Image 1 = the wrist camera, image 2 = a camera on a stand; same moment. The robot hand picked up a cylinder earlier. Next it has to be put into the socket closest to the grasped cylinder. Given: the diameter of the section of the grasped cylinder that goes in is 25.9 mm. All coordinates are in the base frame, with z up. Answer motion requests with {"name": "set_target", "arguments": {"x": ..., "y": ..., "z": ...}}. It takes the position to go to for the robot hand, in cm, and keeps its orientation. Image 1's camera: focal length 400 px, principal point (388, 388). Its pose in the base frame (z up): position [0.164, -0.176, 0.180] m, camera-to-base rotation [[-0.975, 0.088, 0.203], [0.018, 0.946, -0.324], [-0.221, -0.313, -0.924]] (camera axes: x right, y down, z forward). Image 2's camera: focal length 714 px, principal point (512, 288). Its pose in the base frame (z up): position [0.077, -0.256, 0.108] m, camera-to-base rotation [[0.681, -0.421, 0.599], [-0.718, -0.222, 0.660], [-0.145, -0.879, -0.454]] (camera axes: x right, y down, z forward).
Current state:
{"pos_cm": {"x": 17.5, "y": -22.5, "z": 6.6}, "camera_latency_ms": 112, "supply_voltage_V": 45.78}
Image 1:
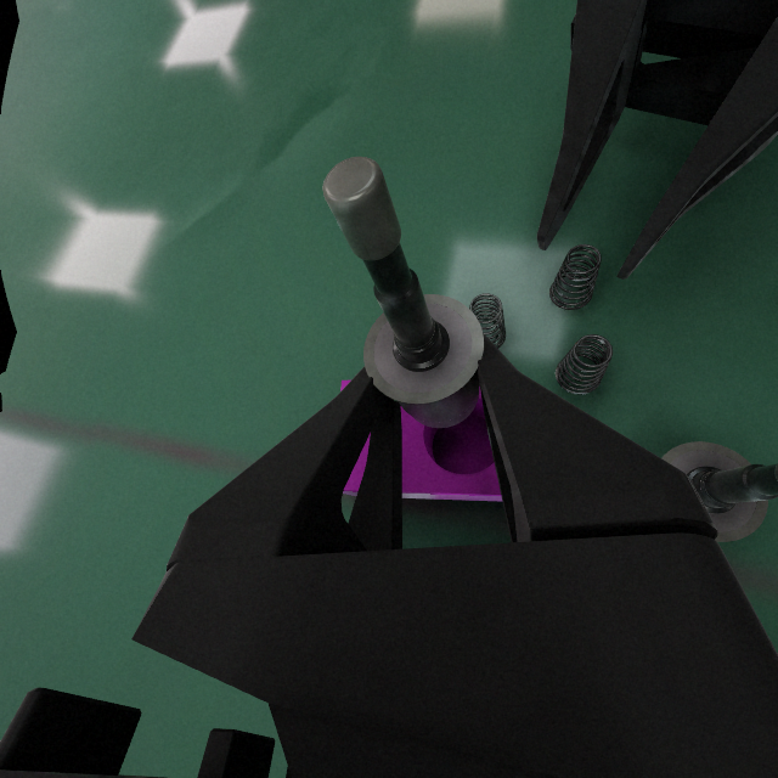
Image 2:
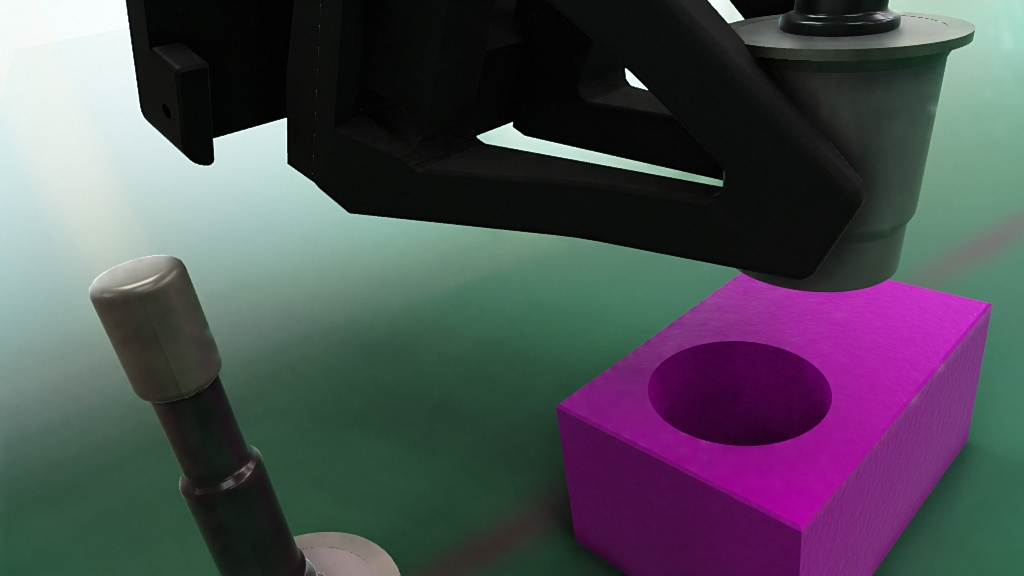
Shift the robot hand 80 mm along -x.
{"name": "set_target", "arguments": {"x": 9.5, "y": -22.5, "z": 6.6}}
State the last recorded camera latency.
112 ms
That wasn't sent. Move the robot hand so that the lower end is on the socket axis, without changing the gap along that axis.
{"name": "set_target", "arguments": {"x": 17.0, "y": -21.6, "z": 6.6}}
